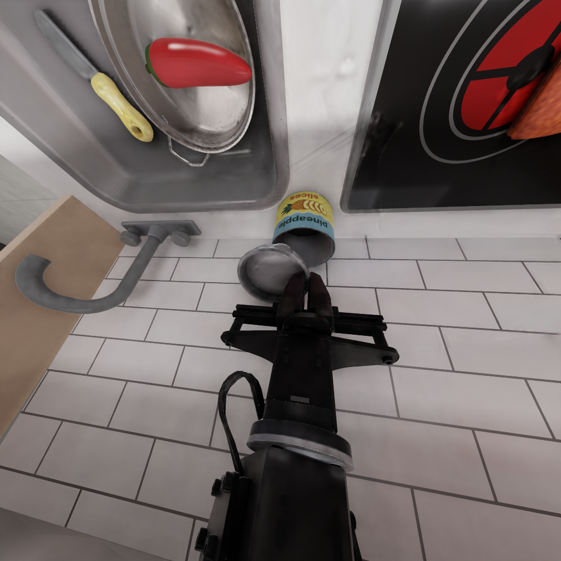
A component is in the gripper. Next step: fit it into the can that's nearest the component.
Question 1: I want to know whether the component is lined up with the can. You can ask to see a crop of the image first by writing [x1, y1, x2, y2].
[170, 170, 380, 380]
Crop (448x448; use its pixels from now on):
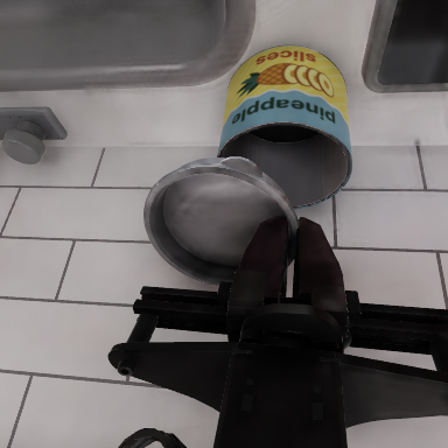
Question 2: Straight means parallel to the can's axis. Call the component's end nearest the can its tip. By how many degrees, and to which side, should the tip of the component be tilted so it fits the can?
4.6° to the left
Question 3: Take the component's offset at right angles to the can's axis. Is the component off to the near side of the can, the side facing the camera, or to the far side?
near
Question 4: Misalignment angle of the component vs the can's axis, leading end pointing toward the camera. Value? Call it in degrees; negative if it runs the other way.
-18.9
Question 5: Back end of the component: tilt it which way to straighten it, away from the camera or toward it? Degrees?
Away from the camera, 18.9°
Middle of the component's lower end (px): (224, 217)
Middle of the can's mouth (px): (281, 172)
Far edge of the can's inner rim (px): (275, 207)
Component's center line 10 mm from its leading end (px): (220, 232)
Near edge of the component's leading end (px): (228, 157)
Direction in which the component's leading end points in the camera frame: [0.17, -0.66, 0.73]
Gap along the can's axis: 29 mm
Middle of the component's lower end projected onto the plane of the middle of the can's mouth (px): (231, 164)
